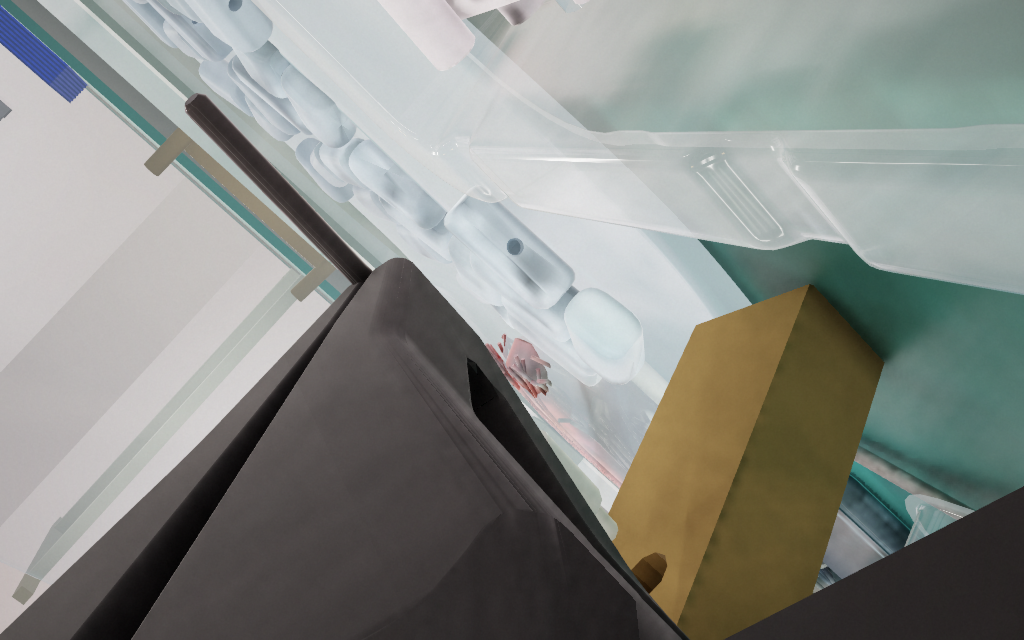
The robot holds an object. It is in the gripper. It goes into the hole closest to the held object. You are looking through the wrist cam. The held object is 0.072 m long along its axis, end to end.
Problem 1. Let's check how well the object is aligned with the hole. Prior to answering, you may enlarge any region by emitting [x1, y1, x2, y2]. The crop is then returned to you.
[570, 480, 710, 620]
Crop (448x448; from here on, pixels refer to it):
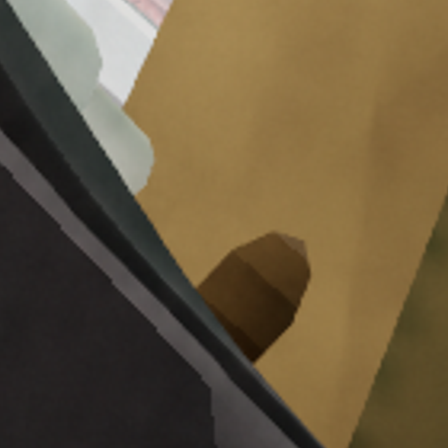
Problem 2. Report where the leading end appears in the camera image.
(124, 174)
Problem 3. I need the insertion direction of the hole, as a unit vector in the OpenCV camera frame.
[0.70, 0.65, 0.30]
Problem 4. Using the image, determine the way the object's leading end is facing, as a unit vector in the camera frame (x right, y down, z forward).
[0.54, 0.63, 0.56]
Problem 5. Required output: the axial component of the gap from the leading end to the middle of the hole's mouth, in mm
6.7
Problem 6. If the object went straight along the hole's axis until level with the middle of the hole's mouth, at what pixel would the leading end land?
(238, 275)
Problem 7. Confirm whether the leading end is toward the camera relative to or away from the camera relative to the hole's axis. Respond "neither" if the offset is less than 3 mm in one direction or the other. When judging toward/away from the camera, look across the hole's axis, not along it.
neither
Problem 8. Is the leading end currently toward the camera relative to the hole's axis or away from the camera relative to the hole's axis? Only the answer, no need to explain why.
Away
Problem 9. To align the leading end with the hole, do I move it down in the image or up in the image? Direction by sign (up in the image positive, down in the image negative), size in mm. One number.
-0.8
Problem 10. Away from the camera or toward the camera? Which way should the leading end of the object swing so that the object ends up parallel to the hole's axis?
Toward
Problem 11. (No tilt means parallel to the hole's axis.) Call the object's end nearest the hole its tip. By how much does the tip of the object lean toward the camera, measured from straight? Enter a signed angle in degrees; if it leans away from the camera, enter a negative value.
-17°
